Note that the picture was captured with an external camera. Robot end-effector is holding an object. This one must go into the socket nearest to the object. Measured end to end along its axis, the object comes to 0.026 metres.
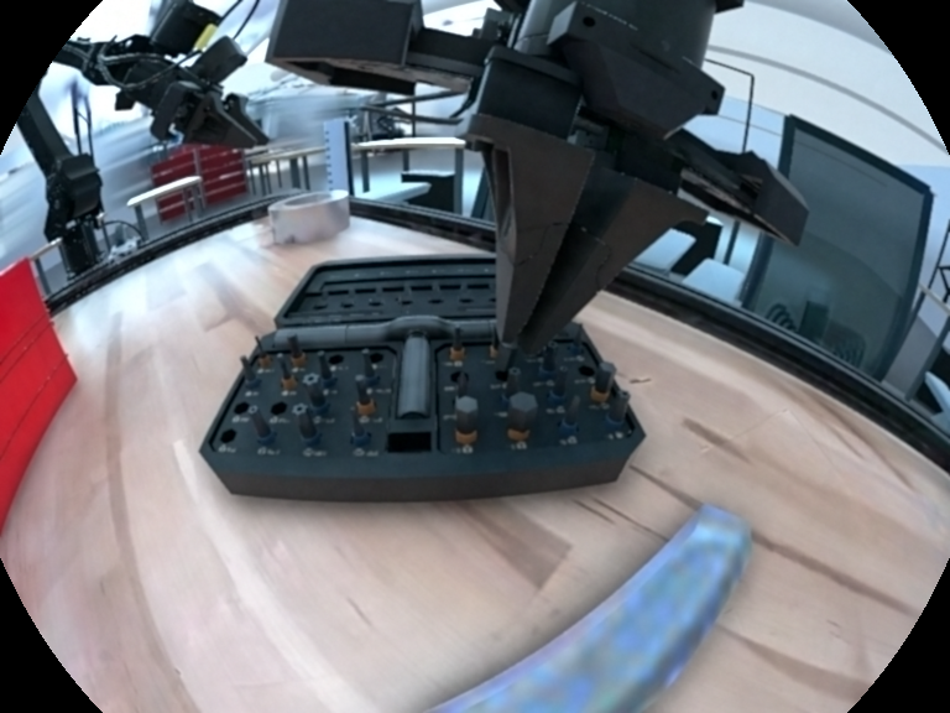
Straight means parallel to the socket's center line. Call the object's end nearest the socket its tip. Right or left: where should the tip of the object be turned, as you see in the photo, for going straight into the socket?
right

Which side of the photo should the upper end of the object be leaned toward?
The left.

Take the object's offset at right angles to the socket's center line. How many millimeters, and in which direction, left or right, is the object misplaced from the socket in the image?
1 mm, left

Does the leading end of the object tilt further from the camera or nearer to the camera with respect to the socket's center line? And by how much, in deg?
16° nearer

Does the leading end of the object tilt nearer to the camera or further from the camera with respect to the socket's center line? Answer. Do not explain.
nearer
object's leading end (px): [502, 368]
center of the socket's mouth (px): [504, 375]
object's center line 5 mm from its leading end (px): [505, 356]
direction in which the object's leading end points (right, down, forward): [-0.25, 0.90, 0.36]
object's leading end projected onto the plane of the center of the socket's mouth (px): [501, 379]
